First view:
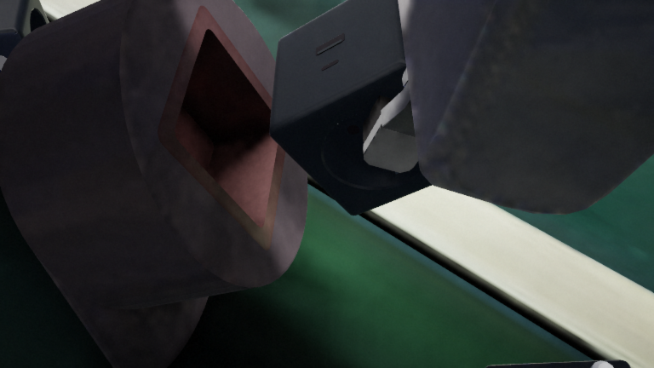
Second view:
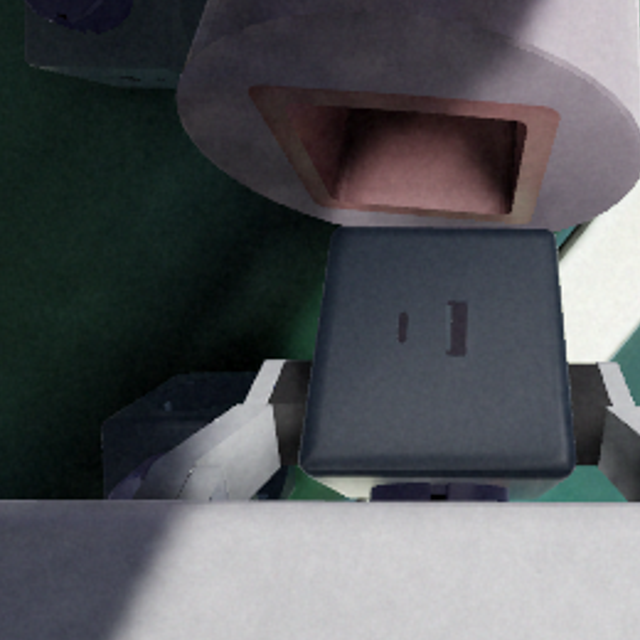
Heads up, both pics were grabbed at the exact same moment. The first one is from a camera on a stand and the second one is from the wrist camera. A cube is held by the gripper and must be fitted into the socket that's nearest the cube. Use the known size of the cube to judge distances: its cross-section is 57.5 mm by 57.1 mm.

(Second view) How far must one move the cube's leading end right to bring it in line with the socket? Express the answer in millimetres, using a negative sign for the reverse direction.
-12.5

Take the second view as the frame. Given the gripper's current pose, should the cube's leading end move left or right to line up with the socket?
left

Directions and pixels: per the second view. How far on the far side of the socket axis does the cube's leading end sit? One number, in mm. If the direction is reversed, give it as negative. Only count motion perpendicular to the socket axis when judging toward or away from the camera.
19.9

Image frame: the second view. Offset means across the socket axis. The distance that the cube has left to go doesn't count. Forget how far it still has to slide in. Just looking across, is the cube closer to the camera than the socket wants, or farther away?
farther away

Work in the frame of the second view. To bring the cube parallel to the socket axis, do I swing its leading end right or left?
right

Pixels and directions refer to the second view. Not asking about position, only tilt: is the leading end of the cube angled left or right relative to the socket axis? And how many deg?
4° left

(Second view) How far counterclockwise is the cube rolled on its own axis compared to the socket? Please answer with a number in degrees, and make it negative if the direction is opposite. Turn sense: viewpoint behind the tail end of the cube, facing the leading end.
0

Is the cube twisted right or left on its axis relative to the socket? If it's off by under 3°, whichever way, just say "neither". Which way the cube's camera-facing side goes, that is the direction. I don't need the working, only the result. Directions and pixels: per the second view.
neither

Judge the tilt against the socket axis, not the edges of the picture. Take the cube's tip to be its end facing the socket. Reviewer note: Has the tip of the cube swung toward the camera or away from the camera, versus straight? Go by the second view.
The tip has swung 8° away from the camera.

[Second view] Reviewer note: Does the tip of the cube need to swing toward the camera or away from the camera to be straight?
The tip needs to swing 8° toward the camera.

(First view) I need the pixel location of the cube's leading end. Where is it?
(311, 130)

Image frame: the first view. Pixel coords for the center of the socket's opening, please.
(235, 128)

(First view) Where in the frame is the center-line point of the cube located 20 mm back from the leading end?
(353, 109)

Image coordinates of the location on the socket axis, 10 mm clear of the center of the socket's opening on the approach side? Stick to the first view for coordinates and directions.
(257, 121)

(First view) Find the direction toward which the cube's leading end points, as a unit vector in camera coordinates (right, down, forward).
[-0.83, 0.36, 0.42]

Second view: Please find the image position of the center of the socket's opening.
(413, 167)

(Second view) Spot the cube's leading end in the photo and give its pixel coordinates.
(445, 267)

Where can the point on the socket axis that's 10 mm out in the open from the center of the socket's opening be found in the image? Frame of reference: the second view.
(409, 200)

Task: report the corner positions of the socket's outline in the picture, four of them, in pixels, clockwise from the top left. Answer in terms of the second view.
(279, 101), (529, 120), (510, 215), (332, 200)

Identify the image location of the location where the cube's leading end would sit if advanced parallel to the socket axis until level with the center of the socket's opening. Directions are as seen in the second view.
(453, 200)

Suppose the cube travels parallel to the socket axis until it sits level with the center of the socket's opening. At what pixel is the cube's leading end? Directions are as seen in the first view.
(266, 143)

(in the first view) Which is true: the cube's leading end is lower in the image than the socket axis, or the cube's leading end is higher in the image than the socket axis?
lower

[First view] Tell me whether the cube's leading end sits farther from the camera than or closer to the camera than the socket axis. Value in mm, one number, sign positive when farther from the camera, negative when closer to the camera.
21.6

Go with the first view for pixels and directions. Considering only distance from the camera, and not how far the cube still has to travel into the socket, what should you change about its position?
Move it closer to the camera
